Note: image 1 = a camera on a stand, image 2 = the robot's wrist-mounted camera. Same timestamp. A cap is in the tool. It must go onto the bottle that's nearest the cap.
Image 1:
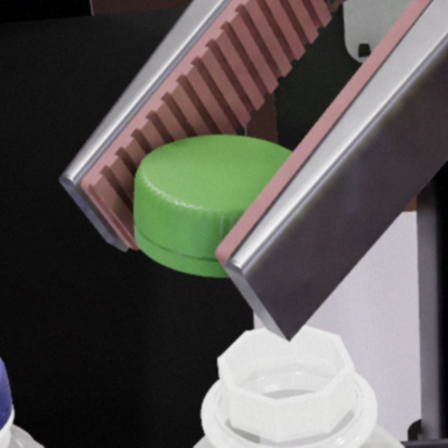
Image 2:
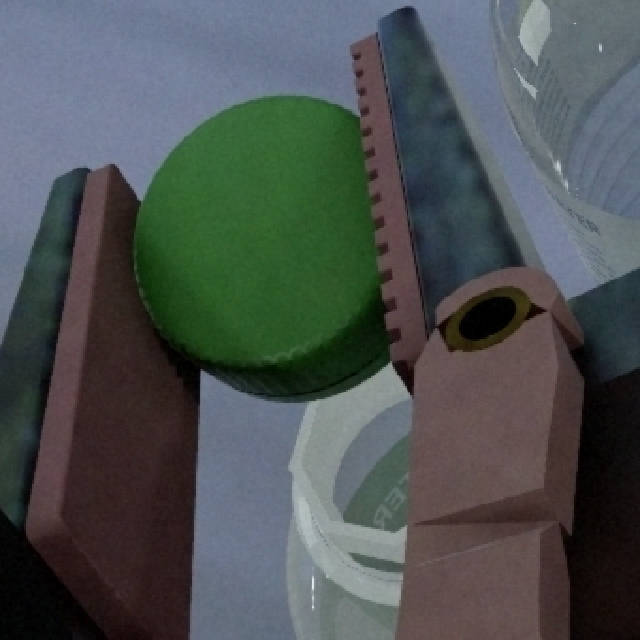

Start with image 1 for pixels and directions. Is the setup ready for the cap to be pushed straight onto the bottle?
Not yet. Tilt the cap's back end 6° left and 3° to the near side, pivoting on its leading end. Shift the cap 8 mm right and 3 mm to the far side. Then push it straight on.
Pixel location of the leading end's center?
(223, 233)
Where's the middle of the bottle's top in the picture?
(284, 362)
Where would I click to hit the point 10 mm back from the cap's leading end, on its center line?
(224, 178)
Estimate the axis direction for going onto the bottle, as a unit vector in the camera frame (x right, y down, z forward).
[0.11, 0.87, 0.49]
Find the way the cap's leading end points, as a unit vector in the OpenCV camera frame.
[-0.01, 0.90, 0.44]
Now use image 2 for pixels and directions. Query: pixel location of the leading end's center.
(305, 264)
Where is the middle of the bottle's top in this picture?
(385, 444)
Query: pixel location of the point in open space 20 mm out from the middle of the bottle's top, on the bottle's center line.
(322, 378)
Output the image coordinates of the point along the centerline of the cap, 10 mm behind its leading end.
(267, 231)
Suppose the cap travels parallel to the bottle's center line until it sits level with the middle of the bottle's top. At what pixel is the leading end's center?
(397, 372)
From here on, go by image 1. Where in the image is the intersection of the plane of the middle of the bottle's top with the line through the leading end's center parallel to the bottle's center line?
(237, 375)
